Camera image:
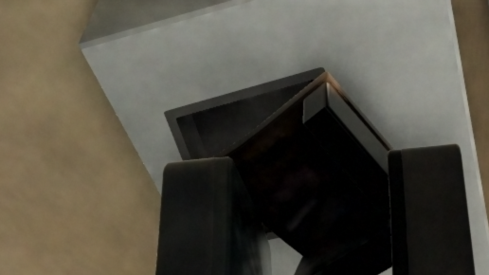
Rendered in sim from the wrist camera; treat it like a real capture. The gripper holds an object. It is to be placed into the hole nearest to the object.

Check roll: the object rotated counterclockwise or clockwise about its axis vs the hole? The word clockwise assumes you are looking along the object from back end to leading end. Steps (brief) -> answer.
Across its leading end, its midline runs from (264, 215) to (385, 137)
Matched to the hole, that would run from (250, 194) to (398, 160)
So it's rolled about 23° counterclockwise
Answer: Counterclockwise

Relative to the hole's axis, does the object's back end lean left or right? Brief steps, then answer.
Leading end at (322, 178)
10 mm back along its center line: (323, 232)
If it were straight, that would be at (326, 240)
The difference has a component of 2.6 px left
At about 9.72 px/mm, that's 2.6 / 9.72 = 0.3 mm
Its back end leans asin(0.3 / 10) = 2° that way, so its leading end points right
Answer: Left

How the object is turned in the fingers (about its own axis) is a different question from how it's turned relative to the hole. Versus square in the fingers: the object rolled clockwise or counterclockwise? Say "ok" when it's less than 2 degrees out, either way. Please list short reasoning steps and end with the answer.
Across its leading end, its midline runs from (264, 215) to (385, 137)
Square in the fingers, that would run from (248, 187) to (399, 168)
So it's rolled about 30° counterclockwise
Answer: Counterclockwise

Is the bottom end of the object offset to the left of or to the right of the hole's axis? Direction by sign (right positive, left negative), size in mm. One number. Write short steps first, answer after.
Leading end at (322, 178), hole at (269, 167)
Gap along the axis ≈ 8.6 mm
Pushed straight in, it lands at (320, 133)
Its miss has a component of 51.2 px right
Scale that way ≈ 7.91 px/mm
Offset = 51.2 / 7.91 = 6.5 mm
Answer: 6.5

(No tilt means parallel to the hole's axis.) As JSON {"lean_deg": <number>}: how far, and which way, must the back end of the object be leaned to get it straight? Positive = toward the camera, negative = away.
{"lean_deg": -6}

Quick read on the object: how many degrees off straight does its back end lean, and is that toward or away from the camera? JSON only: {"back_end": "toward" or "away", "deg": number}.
{"back_end": "toward", "deg": 6}

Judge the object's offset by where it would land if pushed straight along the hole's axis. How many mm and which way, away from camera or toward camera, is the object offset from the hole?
5.4 mm toward the camera.
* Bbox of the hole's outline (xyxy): [169, 79, 360, 240]
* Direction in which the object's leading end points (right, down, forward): [0.05, -0.55, 0.83]
